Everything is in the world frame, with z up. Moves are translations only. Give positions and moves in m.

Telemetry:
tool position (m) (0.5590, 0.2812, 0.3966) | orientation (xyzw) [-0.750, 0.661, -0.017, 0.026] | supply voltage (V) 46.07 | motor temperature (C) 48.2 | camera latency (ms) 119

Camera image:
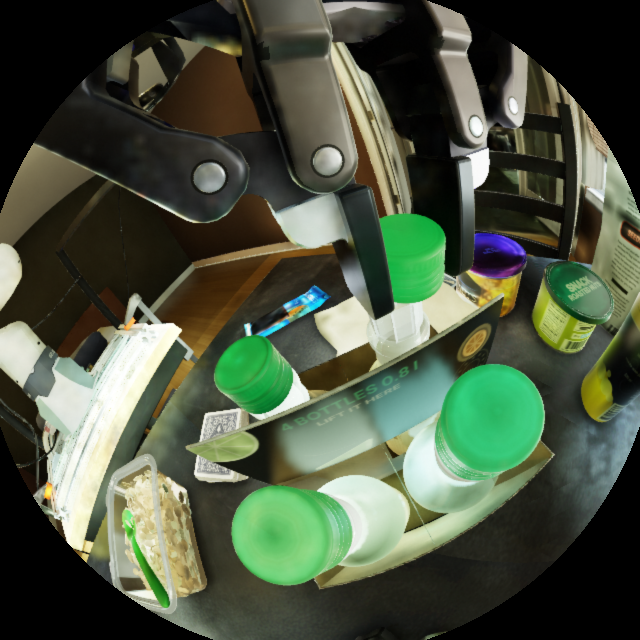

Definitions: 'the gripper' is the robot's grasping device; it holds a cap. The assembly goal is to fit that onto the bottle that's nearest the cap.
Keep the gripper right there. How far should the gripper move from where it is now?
(0.0000, 0.0000, 0.0000)
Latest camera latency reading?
119 ms
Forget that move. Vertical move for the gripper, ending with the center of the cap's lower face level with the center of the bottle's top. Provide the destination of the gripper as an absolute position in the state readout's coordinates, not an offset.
(0.5590, 0.2812, 0.3930)
